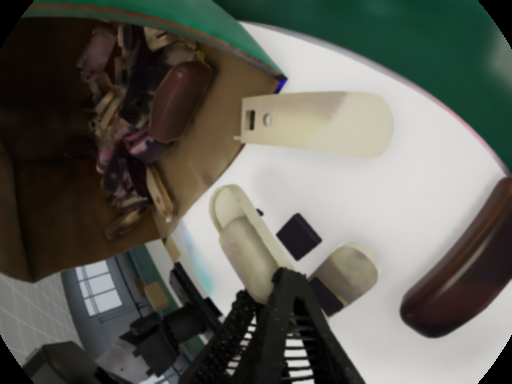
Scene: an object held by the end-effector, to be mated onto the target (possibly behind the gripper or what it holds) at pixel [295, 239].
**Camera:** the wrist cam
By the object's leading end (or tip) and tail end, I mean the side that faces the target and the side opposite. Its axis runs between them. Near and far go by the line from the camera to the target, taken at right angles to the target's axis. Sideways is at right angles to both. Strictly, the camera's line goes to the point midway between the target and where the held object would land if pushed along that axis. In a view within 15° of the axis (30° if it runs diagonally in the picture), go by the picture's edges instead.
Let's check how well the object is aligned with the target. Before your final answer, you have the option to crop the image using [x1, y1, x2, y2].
[170, 170, 380, 380]
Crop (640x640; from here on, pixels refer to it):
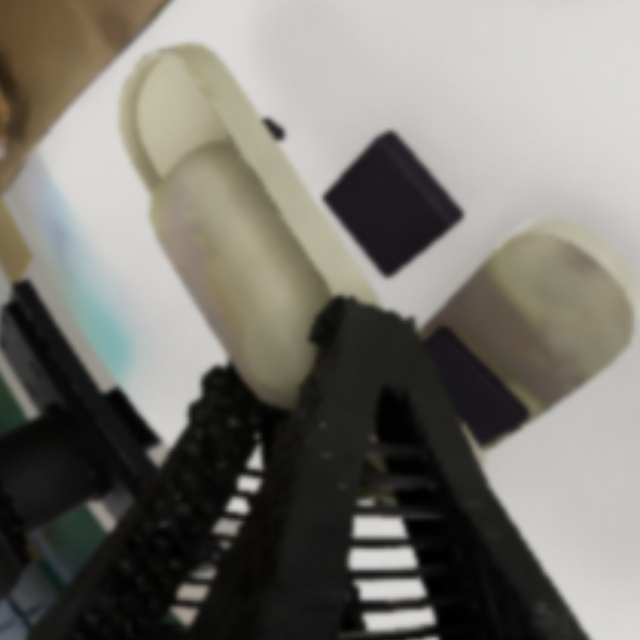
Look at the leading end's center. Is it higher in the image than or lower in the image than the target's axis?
lower
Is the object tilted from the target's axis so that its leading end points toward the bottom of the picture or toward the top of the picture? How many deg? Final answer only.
up, 0.5 degrees
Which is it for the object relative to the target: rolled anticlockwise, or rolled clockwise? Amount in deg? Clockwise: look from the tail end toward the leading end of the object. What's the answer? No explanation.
clockwise, 7.3 degrees
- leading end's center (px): [299, 290]
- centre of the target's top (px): [381, 211]
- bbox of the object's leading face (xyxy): [145, 46, 476, 505]
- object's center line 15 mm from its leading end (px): [245, 326]
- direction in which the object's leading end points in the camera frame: [0.68, -0.19, 0.71]
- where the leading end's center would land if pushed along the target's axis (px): [392, 226]
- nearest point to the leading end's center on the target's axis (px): [286, 272]
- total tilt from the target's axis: 0.5 degrees
